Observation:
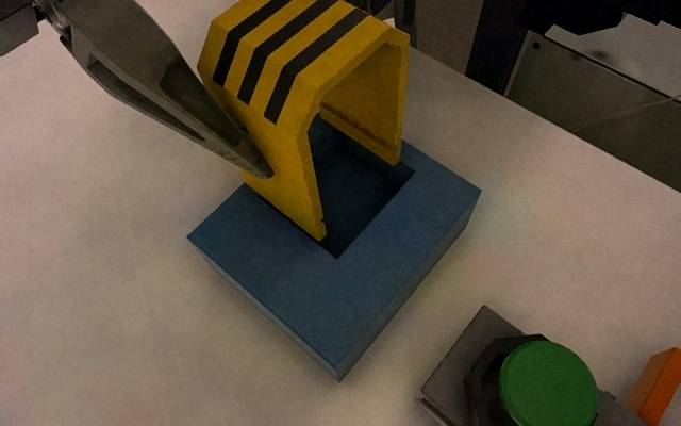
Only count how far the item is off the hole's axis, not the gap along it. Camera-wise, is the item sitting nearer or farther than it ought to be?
farther
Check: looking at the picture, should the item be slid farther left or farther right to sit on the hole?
Farther right
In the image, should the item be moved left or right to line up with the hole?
Right
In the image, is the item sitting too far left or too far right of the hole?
Left
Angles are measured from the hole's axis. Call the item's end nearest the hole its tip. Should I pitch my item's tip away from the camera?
Yes.
